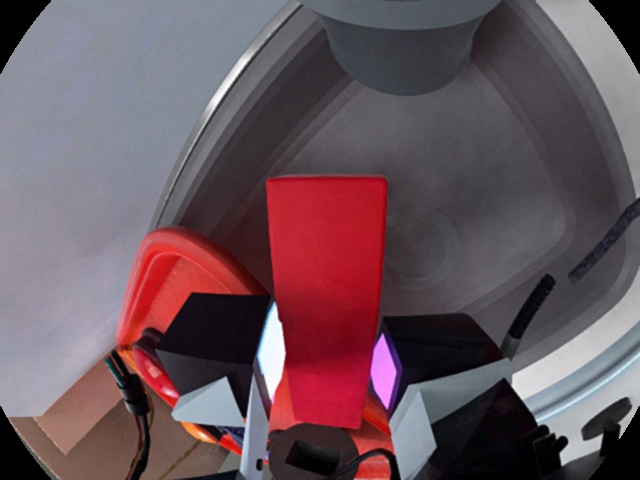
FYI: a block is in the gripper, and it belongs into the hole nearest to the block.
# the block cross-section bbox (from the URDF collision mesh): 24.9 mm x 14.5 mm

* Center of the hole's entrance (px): (313, 458)
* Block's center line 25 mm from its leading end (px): (329, 370)
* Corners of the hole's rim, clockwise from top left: (295, 438), (342, 452), (332, 478), (284, 462)
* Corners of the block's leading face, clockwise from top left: (302, 393), (363, 400), (360, 429), (292, 420)
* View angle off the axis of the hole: 16°
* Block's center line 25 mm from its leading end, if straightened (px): (330, 377)
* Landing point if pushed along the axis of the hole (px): (327, 451)

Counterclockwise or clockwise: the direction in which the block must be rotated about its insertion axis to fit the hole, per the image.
clockwise

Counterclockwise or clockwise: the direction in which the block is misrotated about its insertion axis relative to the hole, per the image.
counterclockwise

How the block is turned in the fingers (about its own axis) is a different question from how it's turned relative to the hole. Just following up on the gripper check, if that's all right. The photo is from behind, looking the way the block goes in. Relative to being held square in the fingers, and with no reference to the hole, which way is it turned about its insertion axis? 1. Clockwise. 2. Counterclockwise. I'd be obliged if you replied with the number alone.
1

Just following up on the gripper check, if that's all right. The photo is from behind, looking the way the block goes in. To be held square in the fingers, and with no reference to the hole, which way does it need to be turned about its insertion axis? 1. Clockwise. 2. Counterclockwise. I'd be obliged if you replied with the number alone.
2

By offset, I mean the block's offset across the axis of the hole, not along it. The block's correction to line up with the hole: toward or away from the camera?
Toward

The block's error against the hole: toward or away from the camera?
Away

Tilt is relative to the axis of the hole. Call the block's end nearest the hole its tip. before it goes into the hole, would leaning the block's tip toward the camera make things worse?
yes

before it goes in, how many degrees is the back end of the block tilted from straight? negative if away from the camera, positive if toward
-6°
